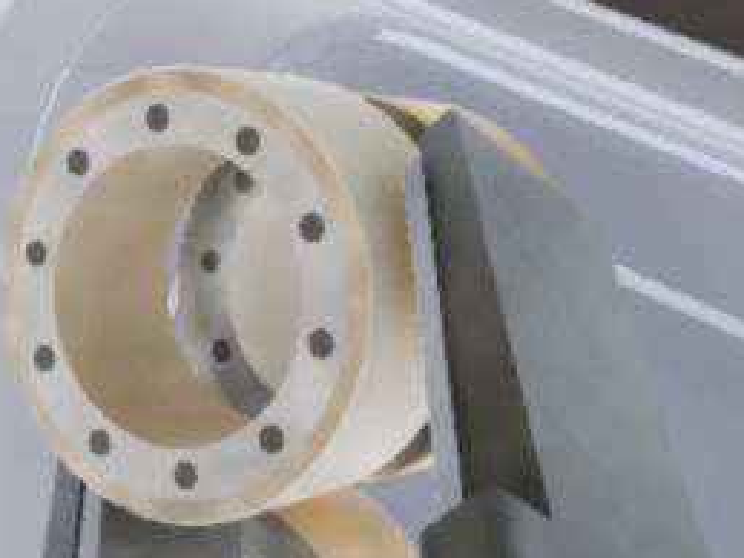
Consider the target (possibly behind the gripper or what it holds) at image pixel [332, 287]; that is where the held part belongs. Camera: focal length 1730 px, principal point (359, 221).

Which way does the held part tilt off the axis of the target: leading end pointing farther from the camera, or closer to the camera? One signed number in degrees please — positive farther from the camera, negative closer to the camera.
1

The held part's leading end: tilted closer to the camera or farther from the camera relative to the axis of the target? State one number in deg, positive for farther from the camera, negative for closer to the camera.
1

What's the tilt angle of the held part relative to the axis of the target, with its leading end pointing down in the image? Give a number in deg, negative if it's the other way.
-1

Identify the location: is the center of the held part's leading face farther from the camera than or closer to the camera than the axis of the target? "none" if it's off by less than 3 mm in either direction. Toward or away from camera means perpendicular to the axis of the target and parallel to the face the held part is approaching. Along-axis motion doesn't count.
none

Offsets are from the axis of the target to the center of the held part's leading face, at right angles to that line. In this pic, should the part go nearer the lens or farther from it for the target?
Farther

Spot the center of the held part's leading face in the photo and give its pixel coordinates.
(279, 285)

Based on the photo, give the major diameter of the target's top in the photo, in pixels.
394 px

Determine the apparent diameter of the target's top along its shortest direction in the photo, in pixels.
330 px

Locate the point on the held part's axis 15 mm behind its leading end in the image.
(190, 294)

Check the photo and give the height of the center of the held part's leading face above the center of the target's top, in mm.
13 mm

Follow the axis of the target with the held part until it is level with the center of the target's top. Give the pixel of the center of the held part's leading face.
(346, 281)
